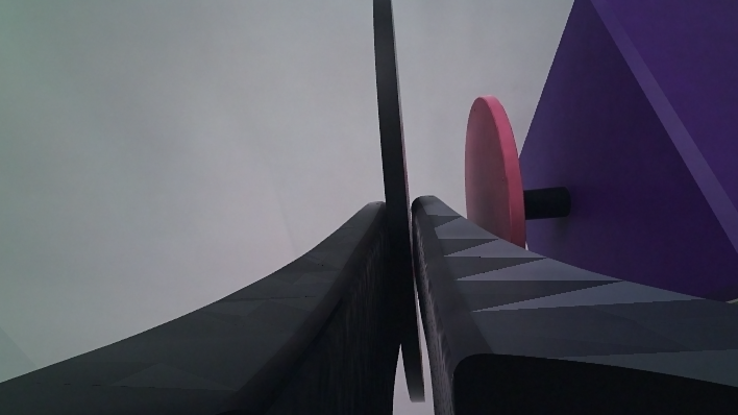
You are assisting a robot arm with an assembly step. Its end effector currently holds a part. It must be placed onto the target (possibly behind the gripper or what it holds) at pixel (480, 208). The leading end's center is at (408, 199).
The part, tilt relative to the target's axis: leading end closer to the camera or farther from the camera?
farther
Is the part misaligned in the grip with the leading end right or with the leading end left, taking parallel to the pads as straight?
right
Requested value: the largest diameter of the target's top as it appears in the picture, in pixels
223
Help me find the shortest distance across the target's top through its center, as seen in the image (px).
43
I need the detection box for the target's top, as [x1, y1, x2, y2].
[464, 95, 510, 317]
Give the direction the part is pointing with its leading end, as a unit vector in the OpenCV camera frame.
[0.99, -0.08, -0.06]
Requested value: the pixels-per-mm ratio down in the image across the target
2.5
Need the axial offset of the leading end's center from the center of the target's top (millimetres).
28.6
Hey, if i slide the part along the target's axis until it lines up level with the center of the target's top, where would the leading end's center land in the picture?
(477, 193)
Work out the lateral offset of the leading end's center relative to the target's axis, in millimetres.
8.2
